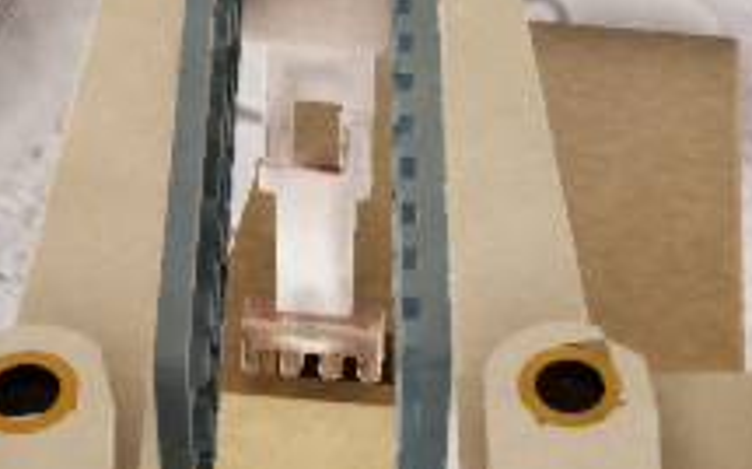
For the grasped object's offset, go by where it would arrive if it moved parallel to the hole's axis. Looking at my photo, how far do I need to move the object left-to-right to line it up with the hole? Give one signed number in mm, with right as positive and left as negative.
+4 mm
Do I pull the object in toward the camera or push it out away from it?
Push it out away from the camera, 2 mm.
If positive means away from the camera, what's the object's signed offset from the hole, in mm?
-2 mm
